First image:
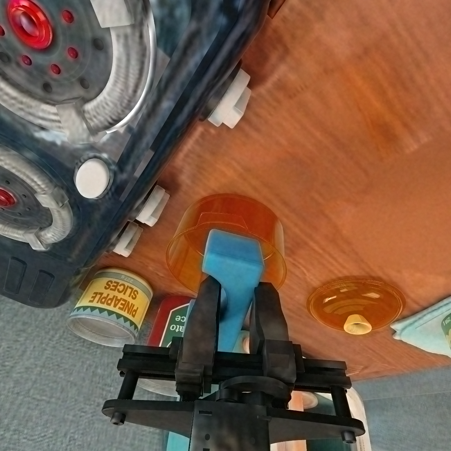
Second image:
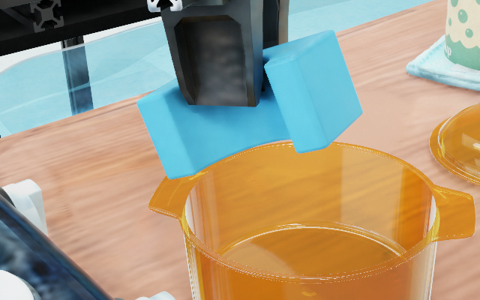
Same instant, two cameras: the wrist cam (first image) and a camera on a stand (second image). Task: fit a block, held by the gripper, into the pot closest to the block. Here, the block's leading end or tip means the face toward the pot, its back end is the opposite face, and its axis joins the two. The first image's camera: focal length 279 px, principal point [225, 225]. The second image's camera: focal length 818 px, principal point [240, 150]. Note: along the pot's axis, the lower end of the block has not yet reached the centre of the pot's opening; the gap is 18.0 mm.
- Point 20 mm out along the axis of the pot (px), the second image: [308, 147]
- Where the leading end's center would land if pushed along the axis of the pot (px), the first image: [226, 256]

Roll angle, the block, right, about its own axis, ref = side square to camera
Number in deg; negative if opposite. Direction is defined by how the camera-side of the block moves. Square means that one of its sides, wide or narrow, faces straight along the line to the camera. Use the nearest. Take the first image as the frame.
13
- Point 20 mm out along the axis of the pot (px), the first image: [219, 293]

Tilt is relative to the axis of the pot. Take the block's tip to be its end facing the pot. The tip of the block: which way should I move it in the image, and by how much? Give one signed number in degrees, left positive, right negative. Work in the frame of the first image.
-5°

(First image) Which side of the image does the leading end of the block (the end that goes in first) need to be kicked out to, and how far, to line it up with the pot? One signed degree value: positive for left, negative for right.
-5°
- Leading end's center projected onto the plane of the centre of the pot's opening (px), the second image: [265, 194]
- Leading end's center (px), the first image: [221, 277]
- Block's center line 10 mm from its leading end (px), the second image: [253, 120]
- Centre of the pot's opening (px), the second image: [308, 199]
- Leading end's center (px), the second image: [263, 147]
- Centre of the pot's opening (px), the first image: [224, 269]
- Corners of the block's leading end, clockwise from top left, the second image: [166, 181], [213, 146], [366, 112], [326, 149]
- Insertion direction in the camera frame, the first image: [0.15, -0.68, 0.71]
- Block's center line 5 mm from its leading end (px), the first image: [221, 282]

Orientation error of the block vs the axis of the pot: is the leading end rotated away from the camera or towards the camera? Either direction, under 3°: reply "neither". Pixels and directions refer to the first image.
Away

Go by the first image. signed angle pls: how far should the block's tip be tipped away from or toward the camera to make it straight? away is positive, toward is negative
-22°

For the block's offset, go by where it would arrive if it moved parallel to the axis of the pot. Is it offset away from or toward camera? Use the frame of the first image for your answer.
Toward

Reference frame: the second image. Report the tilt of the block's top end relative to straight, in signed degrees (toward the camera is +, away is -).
-13°

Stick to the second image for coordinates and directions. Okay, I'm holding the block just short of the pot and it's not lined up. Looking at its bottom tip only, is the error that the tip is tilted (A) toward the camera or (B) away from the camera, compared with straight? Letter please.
A
